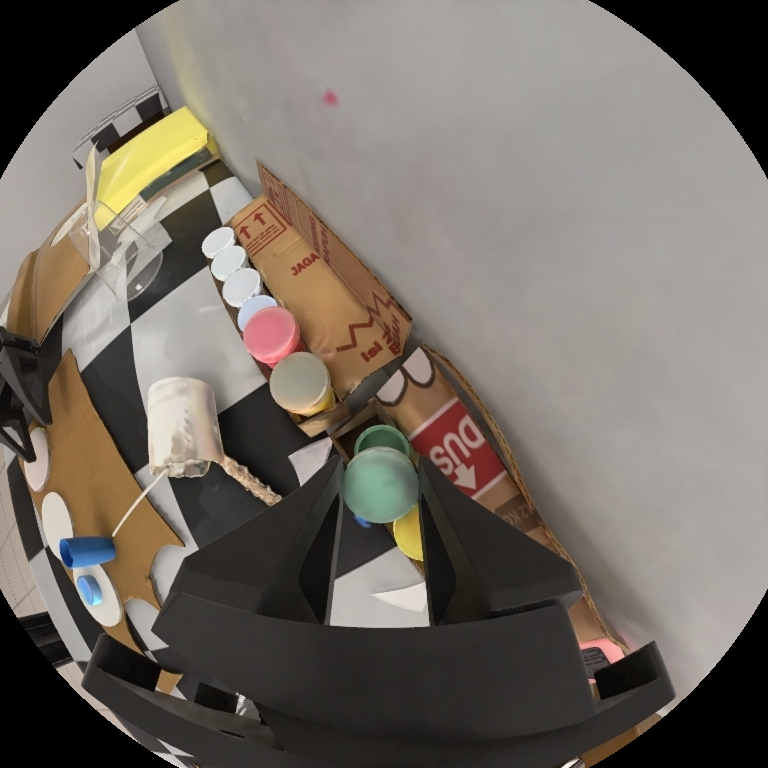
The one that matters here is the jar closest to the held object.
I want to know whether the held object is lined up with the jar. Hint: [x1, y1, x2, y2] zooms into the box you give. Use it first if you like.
[300, 400, 470, 570]
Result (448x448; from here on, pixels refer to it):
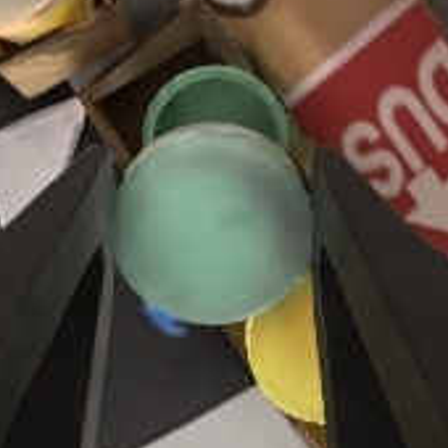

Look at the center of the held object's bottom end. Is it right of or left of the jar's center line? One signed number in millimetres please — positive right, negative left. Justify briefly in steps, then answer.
Lower end at [212, 216], jar at [215, 136]
Gap along the axis ≈ 11.0 mm
Pushed straight on, it lands at [213, 214]
Its miss has a component of 2.2 px left
Scale that way ≈ 5.83 px/mm
Offset = 2.2 / 5.83 = 0.4 mm
Answer: -0.4

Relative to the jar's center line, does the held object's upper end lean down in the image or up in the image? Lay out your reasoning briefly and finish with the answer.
Lower end at [212, 216]
10 mm back along its center line: [212, 235]
If it were straight, that would be at [212, 218]
The difference has a component of 16.8 px down in the image
At about 6.77 px/mm, that's 16.8 / 6.77 = 2.5 mm
Its upper end leans asin(2.5 / 10) = 14° that way, so its lower end points up in the image
Answer: Down

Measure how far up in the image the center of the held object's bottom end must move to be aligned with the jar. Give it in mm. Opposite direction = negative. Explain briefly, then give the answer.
Lower end at [212, 216], jar at [215, 136]
Gap along the axis ≈ 11.0 mm
Pushed straight on, it lands at [213, 214]
Its miss has a component of 77.7 px down in the image
Scale that way ≈ 5.75 px/mm
Offset = 77.7 / 5.75 = 13.5 mm
Answer: +13.5

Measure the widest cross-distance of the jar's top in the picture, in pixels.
146

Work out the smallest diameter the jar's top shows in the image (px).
143
